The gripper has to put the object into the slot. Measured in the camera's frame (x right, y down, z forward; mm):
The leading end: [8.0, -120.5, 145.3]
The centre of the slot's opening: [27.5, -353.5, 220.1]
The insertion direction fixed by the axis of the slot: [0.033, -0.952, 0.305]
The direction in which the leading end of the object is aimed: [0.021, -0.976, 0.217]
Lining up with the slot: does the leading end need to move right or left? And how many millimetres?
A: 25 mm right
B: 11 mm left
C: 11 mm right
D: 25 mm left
C
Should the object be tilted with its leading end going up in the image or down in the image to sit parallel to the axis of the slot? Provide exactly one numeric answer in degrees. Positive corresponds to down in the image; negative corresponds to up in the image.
5
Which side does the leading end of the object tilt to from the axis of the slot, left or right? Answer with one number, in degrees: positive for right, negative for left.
-1
